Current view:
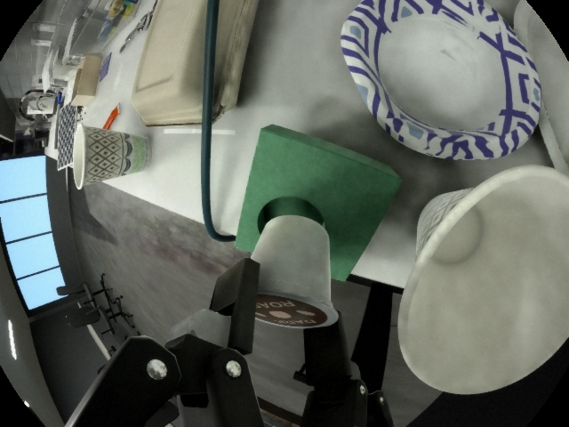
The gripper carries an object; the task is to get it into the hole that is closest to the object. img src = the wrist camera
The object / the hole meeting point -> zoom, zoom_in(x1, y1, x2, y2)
zoom_in(190, 160, 410, 380)
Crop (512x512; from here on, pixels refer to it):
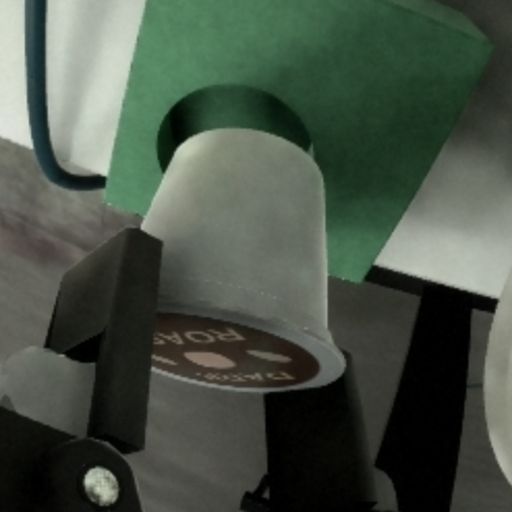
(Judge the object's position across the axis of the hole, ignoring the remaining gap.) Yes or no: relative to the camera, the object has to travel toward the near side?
No
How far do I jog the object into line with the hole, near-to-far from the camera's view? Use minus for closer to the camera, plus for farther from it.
+4 mm
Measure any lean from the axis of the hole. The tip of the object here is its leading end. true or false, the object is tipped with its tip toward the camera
true
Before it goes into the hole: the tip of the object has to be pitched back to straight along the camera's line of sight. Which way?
Away from the lens
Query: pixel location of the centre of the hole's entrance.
(233, 156)
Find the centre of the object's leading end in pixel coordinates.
(246, 180)
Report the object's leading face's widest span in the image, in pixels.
154 px
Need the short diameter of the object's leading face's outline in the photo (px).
93 px
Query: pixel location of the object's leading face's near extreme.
(259, 129)
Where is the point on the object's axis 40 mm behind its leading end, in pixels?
(215, 337)
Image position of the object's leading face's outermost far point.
(236, 220)
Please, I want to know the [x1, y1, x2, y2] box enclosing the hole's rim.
[156, 84, 313, 219]
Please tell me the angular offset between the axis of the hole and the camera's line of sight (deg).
32°
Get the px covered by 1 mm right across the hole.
3.7
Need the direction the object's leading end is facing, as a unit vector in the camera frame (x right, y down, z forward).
[0.18, -0.71, 0.68]
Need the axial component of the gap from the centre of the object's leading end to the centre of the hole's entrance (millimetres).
16 mm
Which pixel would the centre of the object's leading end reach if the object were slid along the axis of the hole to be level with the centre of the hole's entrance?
(253, 148)
